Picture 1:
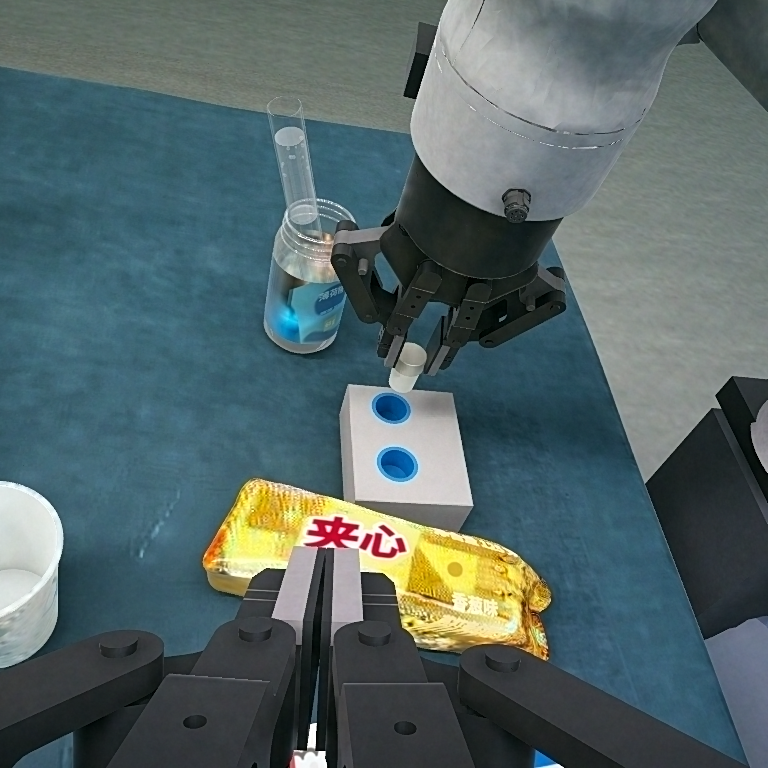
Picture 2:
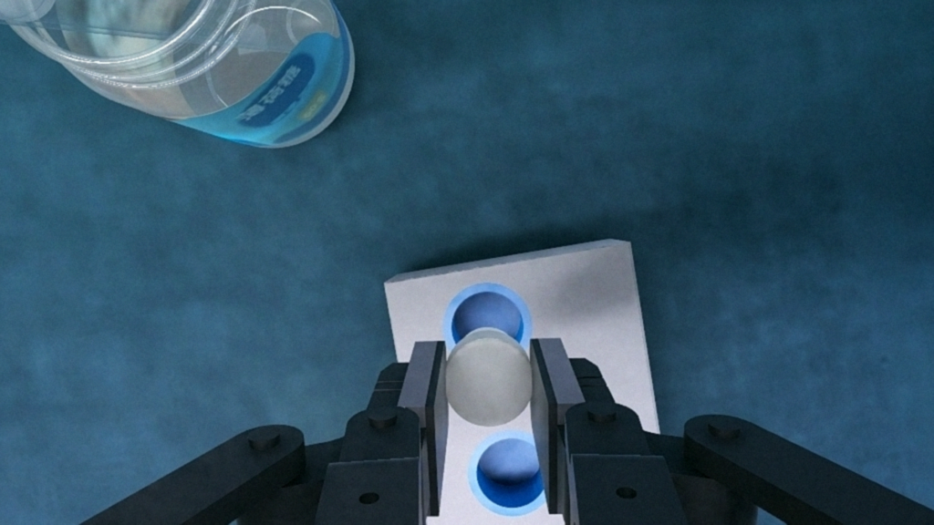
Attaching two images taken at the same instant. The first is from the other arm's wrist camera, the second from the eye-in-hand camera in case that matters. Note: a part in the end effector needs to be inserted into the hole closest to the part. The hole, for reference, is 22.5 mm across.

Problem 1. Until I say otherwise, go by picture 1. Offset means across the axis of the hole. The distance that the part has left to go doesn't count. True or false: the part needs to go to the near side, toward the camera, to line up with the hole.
False
